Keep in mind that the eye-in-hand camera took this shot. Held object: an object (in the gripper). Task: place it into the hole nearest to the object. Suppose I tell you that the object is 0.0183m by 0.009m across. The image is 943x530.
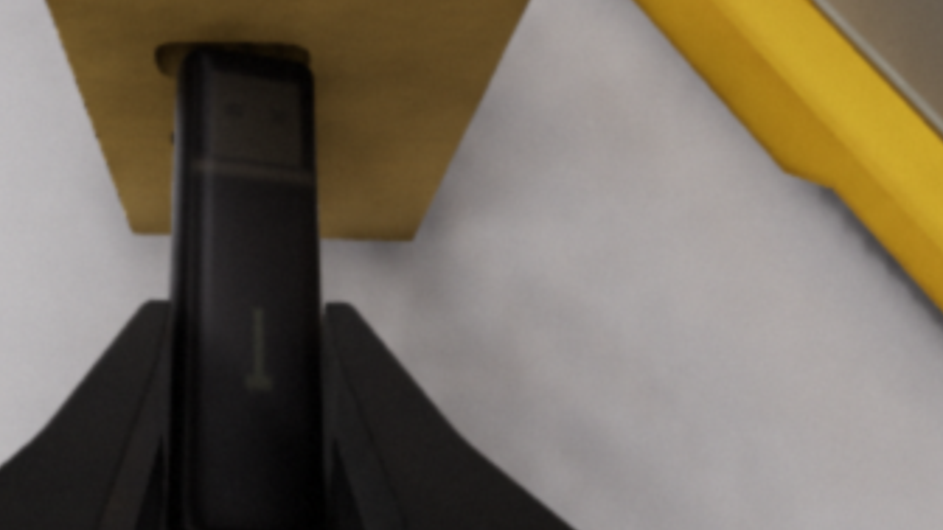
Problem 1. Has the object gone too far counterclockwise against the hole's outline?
No
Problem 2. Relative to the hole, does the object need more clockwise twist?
No.
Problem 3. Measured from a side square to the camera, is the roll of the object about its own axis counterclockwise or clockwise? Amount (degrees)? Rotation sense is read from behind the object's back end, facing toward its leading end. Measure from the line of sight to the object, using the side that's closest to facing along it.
20° clockwise
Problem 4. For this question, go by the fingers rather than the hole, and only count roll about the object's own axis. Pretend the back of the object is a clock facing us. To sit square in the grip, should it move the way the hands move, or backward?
It should move backward, 20°.
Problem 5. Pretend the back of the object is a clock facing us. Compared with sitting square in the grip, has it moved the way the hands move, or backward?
It has moved the way the hands move, 20°.
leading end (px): (245, 64)
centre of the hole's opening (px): (232, 62)
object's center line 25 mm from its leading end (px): (245, 244)
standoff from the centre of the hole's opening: 0.5 mm
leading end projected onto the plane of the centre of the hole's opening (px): (245, 61)
